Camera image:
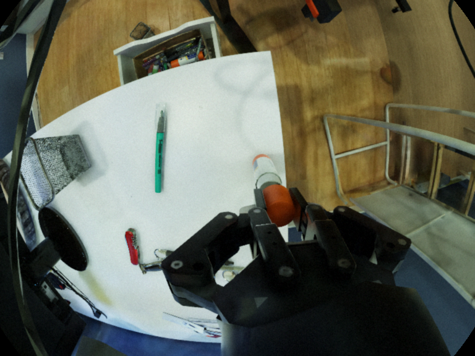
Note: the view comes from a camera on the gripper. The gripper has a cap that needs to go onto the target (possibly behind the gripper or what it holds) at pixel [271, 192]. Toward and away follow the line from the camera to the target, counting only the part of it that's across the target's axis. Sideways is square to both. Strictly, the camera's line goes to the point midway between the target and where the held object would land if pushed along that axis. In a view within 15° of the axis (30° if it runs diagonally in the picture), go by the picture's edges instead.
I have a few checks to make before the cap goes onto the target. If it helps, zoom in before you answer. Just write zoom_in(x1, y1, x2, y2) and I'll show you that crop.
zoom_in(230, 150, 330, 250)
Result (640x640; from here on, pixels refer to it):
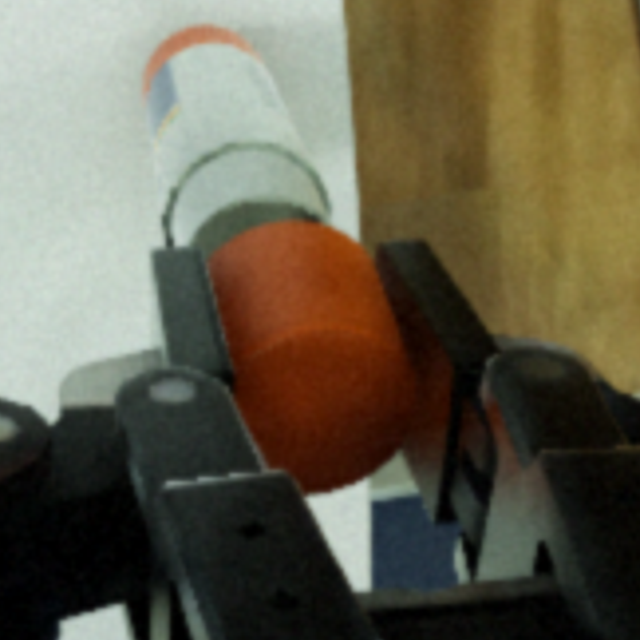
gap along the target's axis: 6.7 mm
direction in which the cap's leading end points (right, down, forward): [0.01, -0.47, 0.88]
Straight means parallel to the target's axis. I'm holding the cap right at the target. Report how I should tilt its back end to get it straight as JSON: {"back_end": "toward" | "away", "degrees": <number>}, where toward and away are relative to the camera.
{"back_end": "toward", "degrees": 8}
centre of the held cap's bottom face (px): (285, 305)
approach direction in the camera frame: [0.03, -0.35, 0.94]
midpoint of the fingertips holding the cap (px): (284, 311)
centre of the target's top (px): (263, 273)
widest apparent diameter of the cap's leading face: 195 px
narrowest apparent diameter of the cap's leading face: 160 px
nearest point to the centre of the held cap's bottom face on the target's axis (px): (269, 293)
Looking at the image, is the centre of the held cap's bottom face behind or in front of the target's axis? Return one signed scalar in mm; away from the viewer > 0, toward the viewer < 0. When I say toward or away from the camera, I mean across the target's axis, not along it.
2.4
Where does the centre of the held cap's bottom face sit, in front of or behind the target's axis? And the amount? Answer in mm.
2.4 mm behind
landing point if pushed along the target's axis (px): (278, 284)
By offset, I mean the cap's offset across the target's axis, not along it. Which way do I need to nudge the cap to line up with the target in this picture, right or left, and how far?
Left, 1.6 mm
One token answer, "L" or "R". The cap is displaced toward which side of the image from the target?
R
